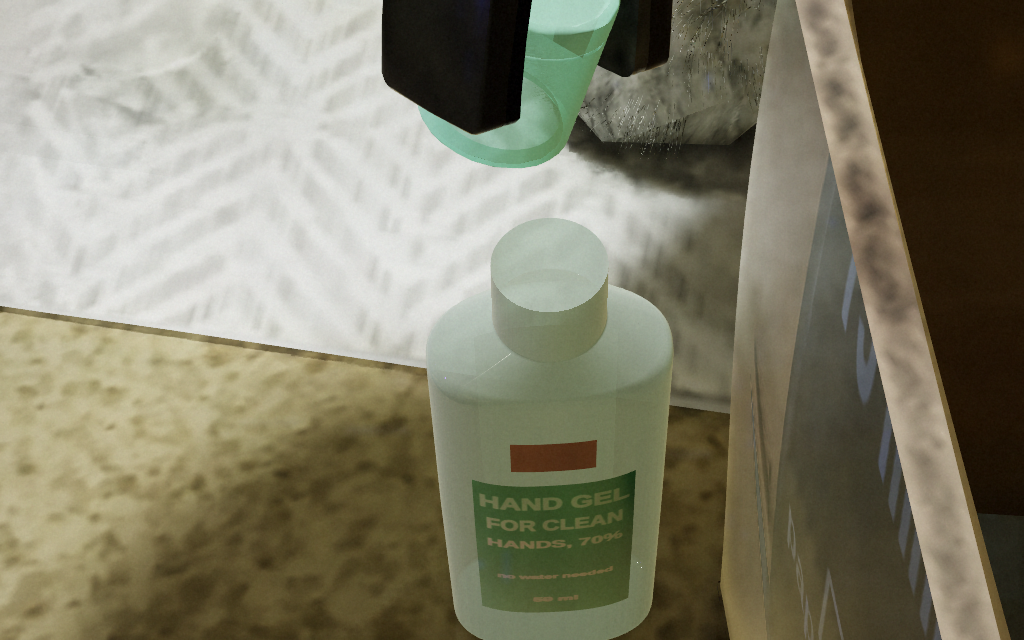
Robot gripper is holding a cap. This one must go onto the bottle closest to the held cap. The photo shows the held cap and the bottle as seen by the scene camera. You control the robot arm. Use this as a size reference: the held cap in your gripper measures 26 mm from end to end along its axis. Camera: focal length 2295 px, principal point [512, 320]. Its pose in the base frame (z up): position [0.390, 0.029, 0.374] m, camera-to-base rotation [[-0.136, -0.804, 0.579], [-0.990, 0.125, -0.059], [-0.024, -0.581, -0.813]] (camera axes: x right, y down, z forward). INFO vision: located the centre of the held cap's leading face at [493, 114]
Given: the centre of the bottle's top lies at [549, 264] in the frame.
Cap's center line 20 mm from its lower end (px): [530, 8]
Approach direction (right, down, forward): [0.02, 0.58, 0.81]
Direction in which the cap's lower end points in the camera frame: [-0.26, 0.66, 0.71]
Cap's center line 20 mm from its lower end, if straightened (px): [489, 17]
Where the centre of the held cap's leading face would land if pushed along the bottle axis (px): [498, 215]

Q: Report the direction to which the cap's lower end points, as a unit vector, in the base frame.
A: [-0.08, 0.29, -0.95]

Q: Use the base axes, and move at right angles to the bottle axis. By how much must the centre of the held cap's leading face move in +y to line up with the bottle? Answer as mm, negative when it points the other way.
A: -6.3

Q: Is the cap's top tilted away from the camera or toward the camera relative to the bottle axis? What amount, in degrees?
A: Away, 7 deg

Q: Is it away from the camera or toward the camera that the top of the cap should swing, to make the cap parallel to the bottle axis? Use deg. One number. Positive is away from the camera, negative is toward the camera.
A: -7

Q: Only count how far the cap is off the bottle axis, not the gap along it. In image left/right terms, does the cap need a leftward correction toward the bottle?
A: No

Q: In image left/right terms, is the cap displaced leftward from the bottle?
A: Yes

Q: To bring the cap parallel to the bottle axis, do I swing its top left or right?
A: Left

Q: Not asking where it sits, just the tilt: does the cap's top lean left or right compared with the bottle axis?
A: Right

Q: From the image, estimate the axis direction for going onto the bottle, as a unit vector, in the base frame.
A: [0.00, 0.00, -1.00]

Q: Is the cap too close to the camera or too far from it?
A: Too far

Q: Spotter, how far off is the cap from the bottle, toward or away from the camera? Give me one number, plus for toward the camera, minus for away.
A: -9.5 mm
